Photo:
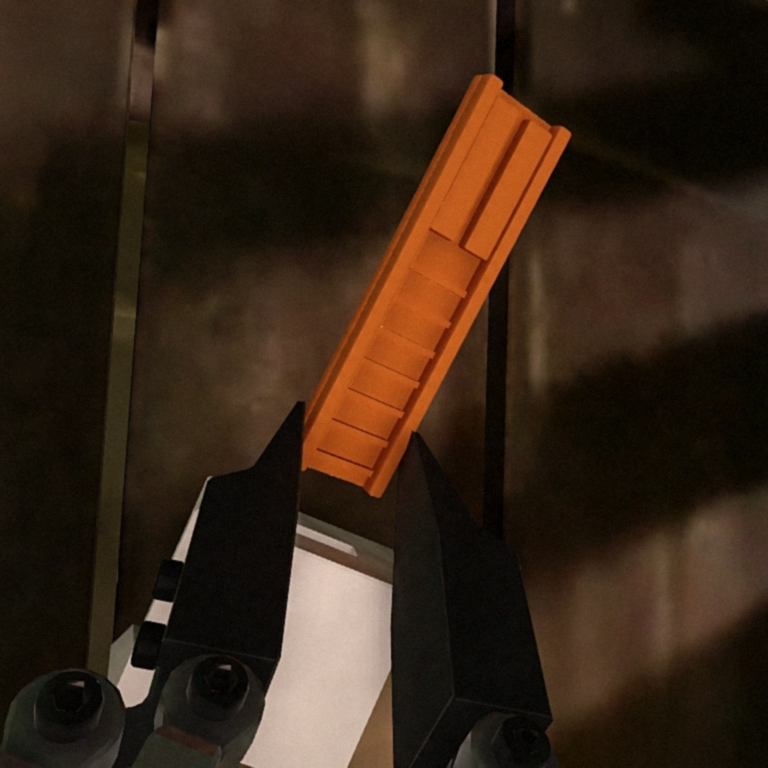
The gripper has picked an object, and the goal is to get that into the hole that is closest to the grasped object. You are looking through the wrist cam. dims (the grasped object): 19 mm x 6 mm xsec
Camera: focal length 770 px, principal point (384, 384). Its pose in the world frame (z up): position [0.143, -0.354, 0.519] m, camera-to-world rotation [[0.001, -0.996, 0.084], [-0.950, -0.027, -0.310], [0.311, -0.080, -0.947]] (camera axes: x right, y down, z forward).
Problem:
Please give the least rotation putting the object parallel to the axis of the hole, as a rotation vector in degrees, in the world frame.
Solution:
[2, 6, 2]

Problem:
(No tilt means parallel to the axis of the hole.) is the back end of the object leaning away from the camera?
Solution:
no

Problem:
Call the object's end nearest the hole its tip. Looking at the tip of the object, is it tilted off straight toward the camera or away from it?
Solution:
Away

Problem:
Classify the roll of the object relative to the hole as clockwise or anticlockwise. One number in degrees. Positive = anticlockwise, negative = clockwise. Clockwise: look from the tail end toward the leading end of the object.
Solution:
19

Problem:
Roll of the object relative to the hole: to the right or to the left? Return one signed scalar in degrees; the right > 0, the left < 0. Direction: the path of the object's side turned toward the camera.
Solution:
19

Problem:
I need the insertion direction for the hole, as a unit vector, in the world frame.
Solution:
[-0.91, 0.36, -0.20]

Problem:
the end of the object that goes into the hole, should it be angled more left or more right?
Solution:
right

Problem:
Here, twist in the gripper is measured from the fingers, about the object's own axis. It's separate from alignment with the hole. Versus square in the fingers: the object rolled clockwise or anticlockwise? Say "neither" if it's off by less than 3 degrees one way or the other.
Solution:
anticlockwise

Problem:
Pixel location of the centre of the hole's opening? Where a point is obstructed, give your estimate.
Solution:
(305, 531)

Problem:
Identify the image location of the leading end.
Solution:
(331, 477)

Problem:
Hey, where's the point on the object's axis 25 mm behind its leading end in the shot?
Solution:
(396, 352)

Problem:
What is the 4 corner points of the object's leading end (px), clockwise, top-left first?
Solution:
(280, 454), (368, 486), (381, 500), (290, 468)

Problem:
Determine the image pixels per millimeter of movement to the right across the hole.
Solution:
5.6

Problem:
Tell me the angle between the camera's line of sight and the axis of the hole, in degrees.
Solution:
78

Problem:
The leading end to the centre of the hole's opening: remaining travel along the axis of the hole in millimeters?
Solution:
10.7 mm

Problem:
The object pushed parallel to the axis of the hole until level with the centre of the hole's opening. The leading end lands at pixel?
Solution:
(307, 532)

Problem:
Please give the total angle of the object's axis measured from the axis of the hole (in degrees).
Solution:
7
